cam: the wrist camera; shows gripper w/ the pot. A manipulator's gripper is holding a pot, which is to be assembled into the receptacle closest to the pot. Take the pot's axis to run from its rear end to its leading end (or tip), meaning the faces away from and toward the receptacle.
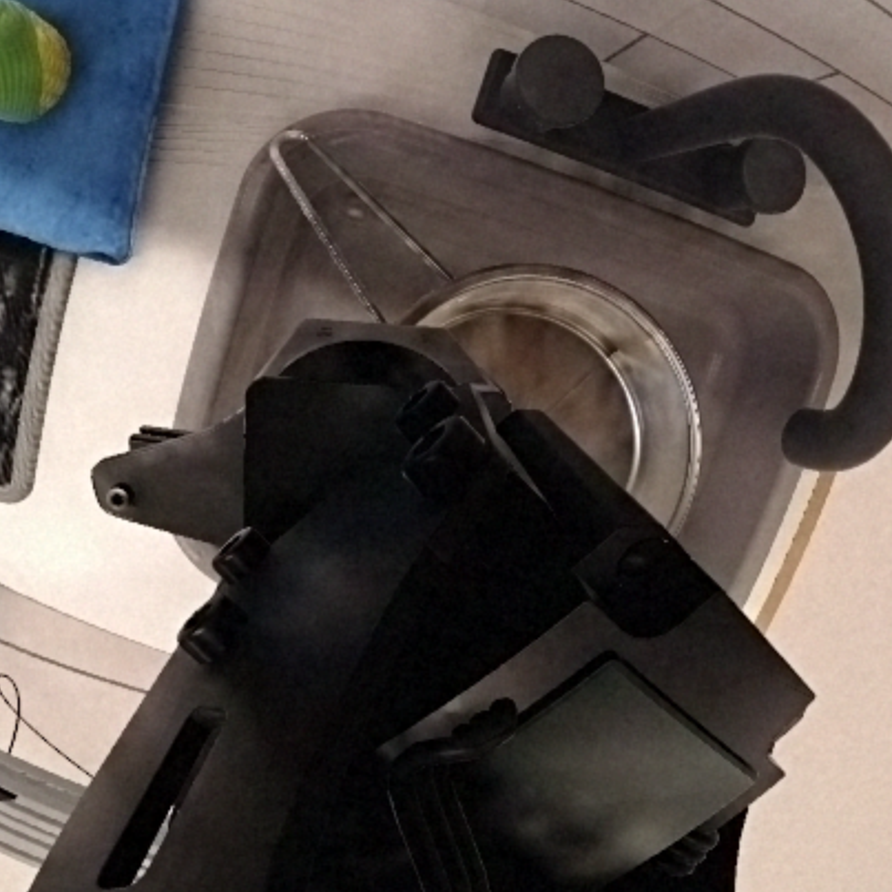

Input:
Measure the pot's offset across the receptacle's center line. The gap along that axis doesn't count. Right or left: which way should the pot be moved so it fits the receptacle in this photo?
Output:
right

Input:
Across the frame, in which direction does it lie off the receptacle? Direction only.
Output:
left

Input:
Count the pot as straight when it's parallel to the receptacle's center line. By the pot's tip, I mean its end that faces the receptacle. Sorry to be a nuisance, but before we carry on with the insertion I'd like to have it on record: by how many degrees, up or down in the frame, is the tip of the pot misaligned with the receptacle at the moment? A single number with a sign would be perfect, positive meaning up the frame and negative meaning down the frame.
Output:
-16.9°

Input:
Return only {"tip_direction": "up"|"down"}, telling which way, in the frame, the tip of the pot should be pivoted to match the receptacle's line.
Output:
{"tip_direction": "up"}

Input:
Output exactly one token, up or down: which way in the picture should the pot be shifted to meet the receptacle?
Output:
down
